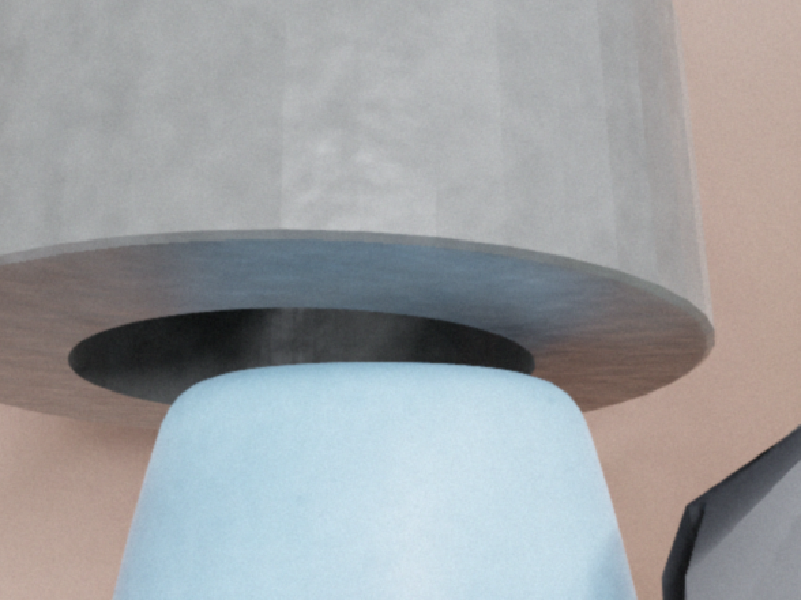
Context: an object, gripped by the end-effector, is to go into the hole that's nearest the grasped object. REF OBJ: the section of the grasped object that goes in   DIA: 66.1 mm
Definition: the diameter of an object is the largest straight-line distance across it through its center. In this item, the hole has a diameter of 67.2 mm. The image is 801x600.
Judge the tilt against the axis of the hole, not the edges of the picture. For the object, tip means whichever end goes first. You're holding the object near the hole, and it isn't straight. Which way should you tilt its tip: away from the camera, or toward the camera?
away
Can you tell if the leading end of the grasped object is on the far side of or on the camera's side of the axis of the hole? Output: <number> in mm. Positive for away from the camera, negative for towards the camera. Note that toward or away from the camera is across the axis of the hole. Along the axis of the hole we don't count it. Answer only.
-13.4
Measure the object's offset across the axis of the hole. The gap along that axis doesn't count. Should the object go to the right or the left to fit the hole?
It should go to the left.
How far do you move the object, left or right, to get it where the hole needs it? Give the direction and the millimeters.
9.8 mm left
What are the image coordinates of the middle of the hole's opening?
(304, 372)
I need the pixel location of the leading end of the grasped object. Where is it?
(374, 384)
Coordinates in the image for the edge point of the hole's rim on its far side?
(309, 415)
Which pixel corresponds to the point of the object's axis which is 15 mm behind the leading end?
(374, 498)
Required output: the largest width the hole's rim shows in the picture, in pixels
466
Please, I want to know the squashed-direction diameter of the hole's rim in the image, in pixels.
108
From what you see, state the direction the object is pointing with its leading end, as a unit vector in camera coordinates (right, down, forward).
[0.00, -0.97, 0.24]
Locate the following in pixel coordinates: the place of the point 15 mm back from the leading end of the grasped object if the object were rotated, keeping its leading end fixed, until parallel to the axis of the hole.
(374, 498)
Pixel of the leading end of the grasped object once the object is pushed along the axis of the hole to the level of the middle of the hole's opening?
(374, 350)
